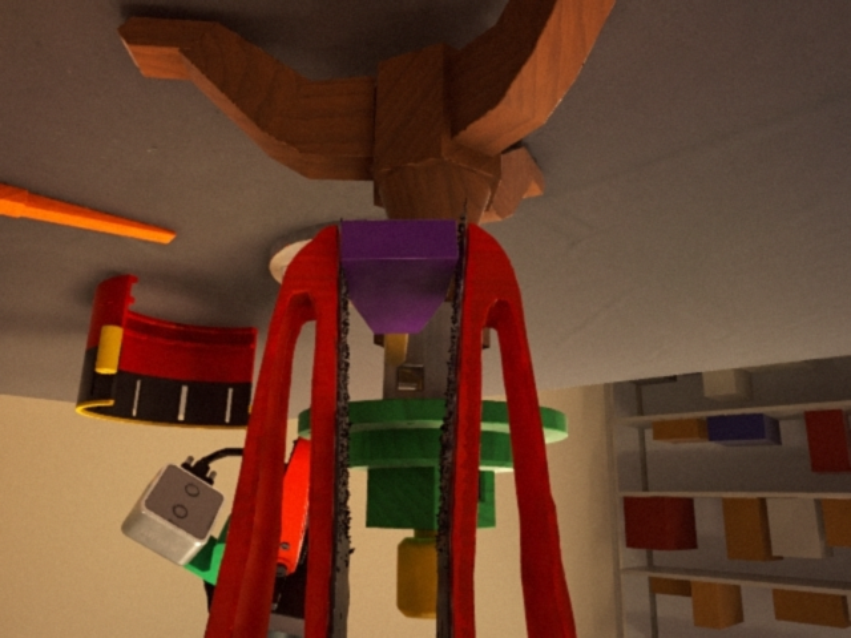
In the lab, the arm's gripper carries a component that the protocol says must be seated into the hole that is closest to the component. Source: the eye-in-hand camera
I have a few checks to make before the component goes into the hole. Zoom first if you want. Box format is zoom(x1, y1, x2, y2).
zoom(320, 290, 460, 430)
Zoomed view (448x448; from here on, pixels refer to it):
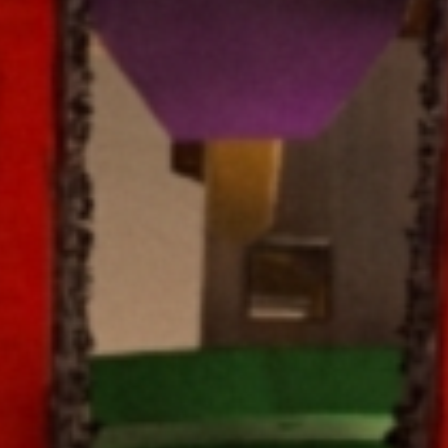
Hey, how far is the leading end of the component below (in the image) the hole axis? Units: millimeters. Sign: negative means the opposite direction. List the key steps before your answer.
Leading end at [238, 214], hole at [287, 279]
Gap along the axis ≈ 0.6 mm
Pushed straight in, it lands at [238, 216]
Its miss has a component of 62.5 px up in the image
Scale that way ≈ 12.7 px/mm
Offset = 62.5 / 12.7 = 4.9 mm
=> -4.9
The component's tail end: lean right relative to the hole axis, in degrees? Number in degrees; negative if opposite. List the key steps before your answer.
Leading end at [238, 214]
30 mm back along its center line: [242, 111]
If it were straight, that would be at [251, 113]
The difference has a component of 8.8 px left
At about 15.92 px/mm, that's 8.8 / 15.92 = 0.6 mm
Its tail end leans asin(0.6 / 30) = 1° that way, so its leading end points right
=> -1
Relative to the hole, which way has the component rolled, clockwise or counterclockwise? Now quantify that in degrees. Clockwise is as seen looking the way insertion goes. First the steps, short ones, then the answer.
Across its leading end, its midline runs from [213, 215] to [263, 214]
Matched to the hole, that would run from [213, 213] to [263, 215]
So it's rolled about 3° counterclockwise
=> 3° counterclockwise
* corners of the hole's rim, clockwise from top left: [250, 240], [326, 243], [325, 318], [247, 316]
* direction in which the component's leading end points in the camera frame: [-0.05, 0.28, 0.96]
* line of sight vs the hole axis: 11°
